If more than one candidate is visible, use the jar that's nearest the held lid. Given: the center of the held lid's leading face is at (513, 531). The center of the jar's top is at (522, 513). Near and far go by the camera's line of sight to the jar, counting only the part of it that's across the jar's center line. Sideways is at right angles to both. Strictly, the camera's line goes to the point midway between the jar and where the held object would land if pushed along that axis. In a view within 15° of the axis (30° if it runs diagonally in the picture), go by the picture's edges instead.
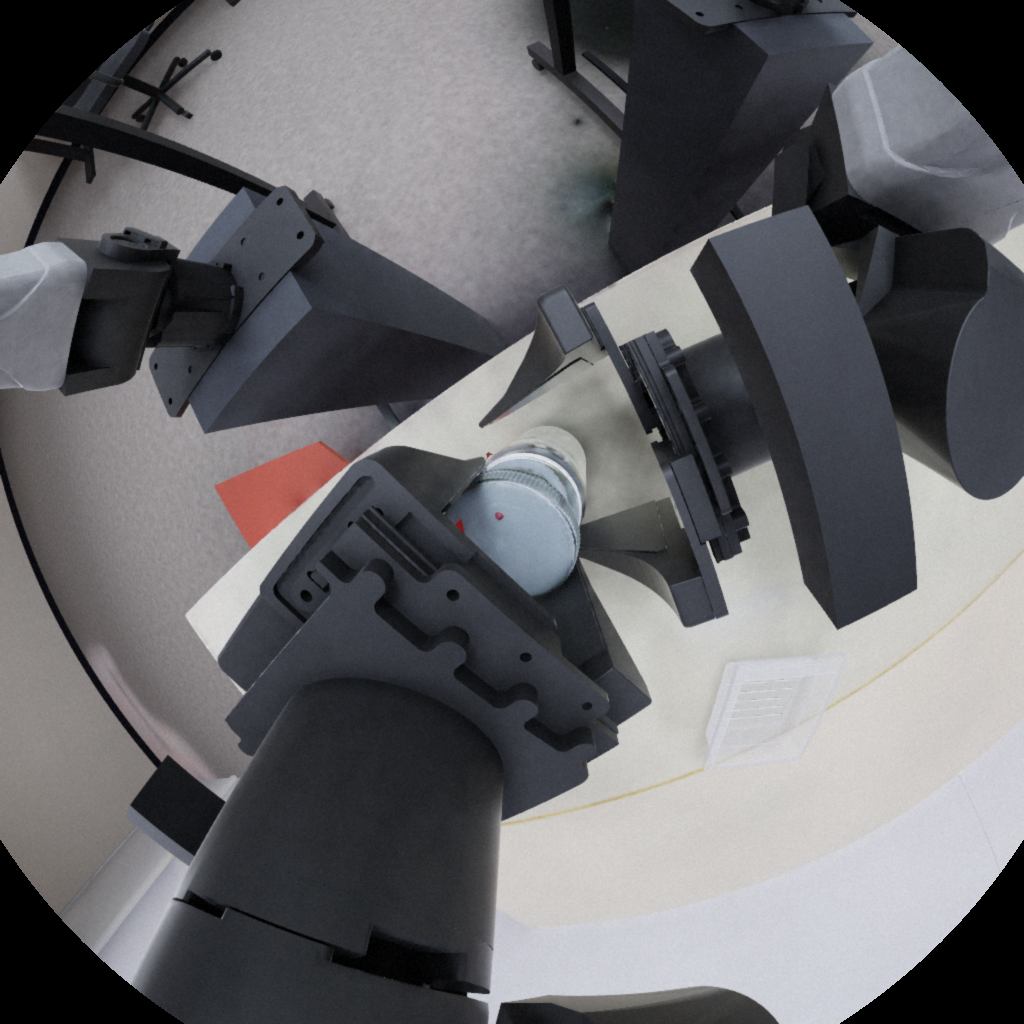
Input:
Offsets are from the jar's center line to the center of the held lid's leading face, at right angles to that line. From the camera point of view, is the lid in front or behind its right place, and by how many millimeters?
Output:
Behind, 6.2 mm

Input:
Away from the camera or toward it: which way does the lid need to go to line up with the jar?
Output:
toward

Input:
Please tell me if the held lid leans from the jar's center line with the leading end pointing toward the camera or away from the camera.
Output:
Toward

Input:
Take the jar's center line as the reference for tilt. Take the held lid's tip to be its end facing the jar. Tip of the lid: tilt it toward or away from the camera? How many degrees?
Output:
Away, 12°
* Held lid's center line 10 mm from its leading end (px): (505, 544)
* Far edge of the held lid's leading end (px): (490, 577)
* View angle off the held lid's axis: 34 deg
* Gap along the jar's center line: 6.7 mm
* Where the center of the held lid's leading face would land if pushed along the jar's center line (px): (516, 525)
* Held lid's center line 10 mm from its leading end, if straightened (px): (508, 540)
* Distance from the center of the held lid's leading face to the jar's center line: 6.2 mm
